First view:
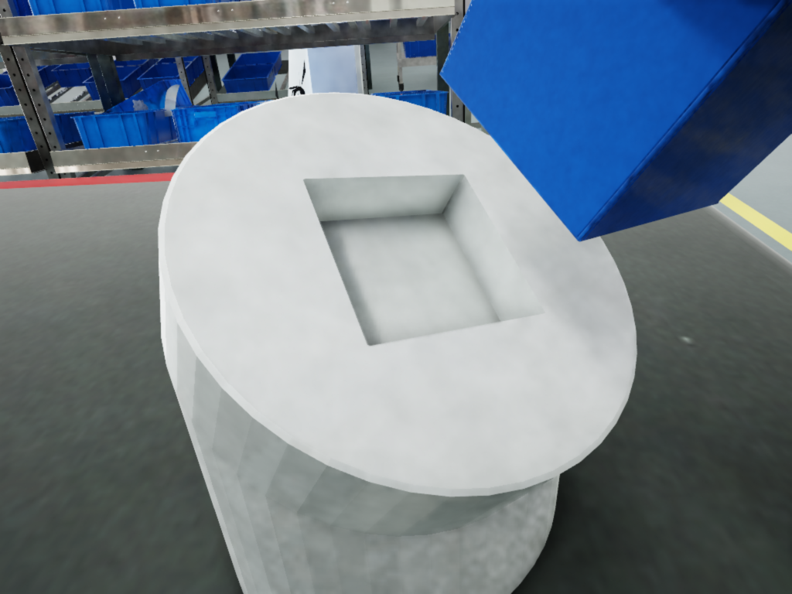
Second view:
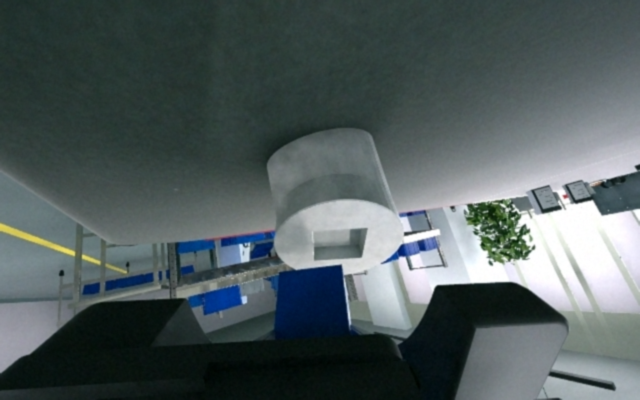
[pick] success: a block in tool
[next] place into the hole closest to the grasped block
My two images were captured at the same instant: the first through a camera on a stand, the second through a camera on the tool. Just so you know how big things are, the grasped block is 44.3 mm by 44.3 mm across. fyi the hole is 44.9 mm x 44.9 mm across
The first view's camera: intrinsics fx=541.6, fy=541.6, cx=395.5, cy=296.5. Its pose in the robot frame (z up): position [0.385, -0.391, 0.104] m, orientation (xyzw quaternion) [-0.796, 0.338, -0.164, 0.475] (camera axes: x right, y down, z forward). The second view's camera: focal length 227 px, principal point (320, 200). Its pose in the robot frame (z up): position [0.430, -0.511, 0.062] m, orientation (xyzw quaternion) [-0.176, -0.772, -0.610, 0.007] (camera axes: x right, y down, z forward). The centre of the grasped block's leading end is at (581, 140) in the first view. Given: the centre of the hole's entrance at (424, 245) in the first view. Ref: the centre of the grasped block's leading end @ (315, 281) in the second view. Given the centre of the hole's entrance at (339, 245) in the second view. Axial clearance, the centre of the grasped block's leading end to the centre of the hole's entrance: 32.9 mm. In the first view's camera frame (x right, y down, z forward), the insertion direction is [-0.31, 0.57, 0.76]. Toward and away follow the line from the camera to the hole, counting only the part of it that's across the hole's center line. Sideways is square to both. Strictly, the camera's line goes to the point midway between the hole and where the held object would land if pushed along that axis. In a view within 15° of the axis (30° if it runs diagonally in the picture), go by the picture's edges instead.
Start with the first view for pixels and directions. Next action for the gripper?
Turn the block 8 deg clockwise, as seen from its tail end. Move the block 16 mm to the left and 15 mm toward the viewer. Then push it straight in.
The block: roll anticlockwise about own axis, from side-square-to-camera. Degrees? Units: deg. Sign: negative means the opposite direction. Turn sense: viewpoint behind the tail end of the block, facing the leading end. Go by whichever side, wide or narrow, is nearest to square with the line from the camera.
-28
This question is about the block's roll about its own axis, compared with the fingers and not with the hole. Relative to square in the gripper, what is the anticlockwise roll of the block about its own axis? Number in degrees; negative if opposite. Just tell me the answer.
10
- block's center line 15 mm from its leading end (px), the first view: (629, 73)
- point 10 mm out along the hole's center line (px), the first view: (440, 216)
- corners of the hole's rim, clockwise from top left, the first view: (302, 178), (464, 174), (545, 313), (367, 346)
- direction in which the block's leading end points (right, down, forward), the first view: [-0.32, 0.58, 0.75]
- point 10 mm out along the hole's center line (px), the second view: (340, 255)
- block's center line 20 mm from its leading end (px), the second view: (316, 309)
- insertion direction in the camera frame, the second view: [-0.05, -0.70, 0.71]
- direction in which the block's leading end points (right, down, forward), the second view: [-0.04, -0.71, 0.70]
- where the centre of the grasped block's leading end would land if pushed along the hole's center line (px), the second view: (313, 245)
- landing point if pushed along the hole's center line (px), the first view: (504, 246)
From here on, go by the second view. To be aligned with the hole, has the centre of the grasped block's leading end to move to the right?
yes
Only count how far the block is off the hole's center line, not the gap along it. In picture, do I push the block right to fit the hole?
Yes
